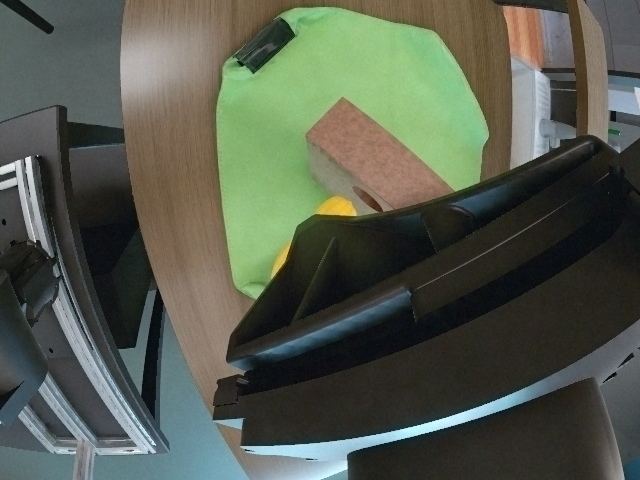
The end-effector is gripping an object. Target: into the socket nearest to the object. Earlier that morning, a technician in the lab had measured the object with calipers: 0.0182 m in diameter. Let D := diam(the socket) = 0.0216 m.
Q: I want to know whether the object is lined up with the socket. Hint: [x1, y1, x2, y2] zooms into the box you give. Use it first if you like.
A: [310, 130, 410, 230]
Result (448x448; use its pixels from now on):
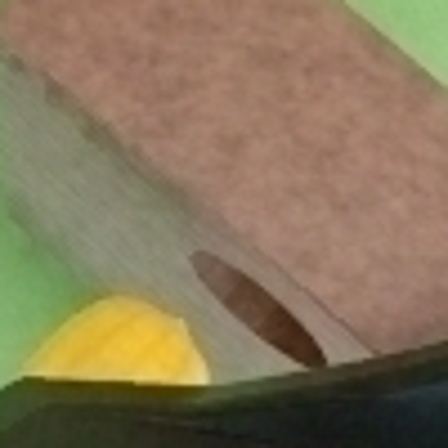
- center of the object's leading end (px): (181,318)
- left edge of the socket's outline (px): (188,252)
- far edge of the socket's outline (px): (243,324)
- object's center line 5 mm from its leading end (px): (150,351)
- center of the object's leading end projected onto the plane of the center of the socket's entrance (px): (233,258)

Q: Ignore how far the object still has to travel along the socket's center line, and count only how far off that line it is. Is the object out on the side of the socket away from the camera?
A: No

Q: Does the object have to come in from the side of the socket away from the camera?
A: No

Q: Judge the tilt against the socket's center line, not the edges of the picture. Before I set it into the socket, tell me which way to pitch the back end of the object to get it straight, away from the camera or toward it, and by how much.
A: Toward the camera by 4.0°

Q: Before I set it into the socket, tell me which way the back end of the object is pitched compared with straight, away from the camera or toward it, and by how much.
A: Away from the camera by 4.0°

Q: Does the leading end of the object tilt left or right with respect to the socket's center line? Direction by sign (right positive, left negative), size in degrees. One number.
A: 3.0

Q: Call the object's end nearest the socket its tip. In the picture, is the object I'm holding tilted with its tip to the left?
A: No
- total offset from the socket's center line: 13 mm
